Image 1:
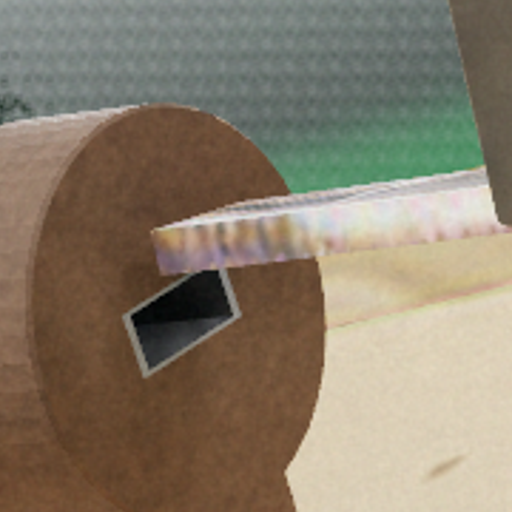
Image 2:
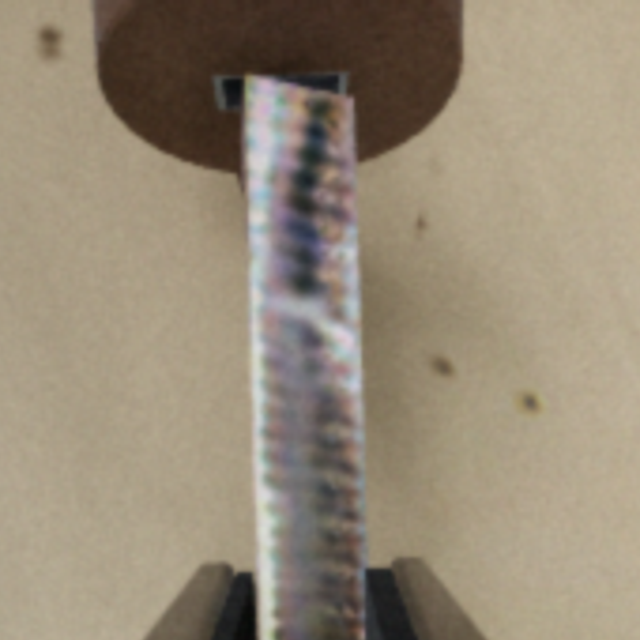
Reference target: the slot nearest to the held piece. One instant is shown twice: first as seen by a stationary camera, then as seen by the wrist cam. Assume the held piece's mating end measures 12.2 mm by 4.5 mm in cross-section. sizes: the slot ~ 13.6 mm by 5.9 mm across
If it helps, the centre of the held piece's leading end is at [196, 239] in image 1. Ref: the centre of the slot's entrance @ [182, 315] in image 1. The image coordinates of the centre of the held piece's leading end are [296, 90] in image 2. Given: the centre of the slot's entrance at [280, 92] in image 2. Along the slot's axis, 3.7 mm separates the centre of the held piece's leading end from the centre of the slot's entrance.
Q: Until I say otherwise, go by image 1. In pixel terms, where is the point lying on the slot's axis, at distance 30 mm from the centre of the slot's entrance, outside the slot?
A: [404, 293]

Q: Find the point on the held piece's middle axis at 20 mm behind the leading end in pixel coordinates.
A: [341, 220]

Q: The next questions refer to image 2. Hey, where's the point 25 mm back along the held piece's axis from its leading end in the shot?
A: [301, 329]

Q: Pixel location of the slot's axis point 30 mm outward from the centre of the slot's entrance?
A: [289, 358]

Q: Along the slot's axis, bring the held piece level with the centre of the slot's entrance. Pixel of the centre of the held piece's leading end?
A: [295, 52]

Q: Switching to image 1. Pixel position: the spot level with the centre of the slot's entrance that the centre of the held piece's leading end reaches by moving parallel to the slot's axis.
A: [169, 242]

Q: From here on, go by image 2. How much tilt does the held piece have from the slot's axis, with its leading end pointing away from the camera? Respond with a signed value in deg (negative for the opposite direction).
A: 1

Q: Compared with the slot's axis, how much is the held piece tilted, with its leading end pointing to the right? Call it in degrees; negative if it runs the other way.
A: 0

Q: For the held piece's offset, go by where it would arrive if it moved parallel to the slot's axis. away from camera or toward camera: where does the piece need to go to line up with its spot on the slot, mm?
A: away from camera, 7 mm

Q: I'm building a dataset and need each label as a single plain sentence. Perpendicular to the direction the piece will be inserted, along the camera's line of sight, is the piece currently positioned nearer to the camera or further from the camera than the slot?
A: It is positioned nearer to the camera.

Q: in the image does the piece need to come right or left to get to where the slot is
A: left

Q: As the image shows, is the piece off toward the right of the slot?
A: Yes

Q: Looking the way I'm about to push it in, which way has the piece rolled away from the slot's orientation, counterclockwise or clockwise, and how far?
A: Clockwise, 10°.

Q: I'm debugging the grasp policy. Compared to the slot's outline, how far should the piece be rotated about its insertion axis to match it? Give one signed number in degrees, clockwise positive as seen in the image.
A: -10°

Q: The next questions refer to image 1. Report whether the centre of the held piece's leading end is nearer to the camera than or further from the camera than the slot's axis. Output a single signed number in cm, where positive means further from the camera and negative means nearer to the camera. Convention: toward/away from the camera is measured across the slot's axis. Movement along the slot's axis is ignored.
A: -0.1
